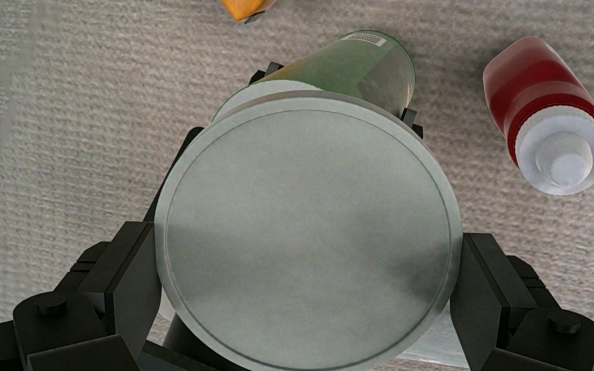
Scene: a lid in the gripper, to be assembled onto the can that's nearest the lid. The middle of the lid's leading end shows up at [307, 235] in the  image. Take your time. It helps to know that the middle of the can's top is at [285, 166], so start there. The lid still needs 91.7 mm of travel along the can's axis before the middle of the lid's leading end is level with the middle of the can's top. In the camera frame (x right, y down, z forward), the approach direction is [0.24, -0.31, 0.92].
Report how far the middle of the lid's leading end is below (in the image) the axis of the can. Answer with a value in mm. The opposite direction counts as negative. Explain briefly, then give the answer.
Leading end at [307, 235], can at [285, 166]
Gap along the axis ≈ 91.7 mm
Pushed straight on, it lands at [363, 138]
Its miss has a component of 32.4 px toward the top of the picture
Scale that way ≈ 2.61 px/mm
Offset = 32.4 / 2.61 = 12.4 mm
=> -12.4
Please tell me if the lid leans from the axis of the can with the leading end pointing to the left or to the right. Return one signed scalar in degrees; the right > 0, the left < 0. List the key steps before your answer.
Leading end at [307, 235]
10 mm back along its center line: [306, 254]
If it were straight, that would be at [297, 253]
The difference has a component of 8.9 px to the right
At about 4.45 px/mm, that's 8.9 / 4.45 = 2.0 mm
Its tail end leans asin(2.0 / 10) = 12° that way, so its leading end points to the left
=> -12
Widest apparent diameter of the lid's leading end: 295 px
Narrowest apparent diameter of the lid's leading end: 271 px
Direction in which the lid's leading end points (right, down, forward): [0.04, -0.33, 0.94]
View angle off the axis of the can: 22°
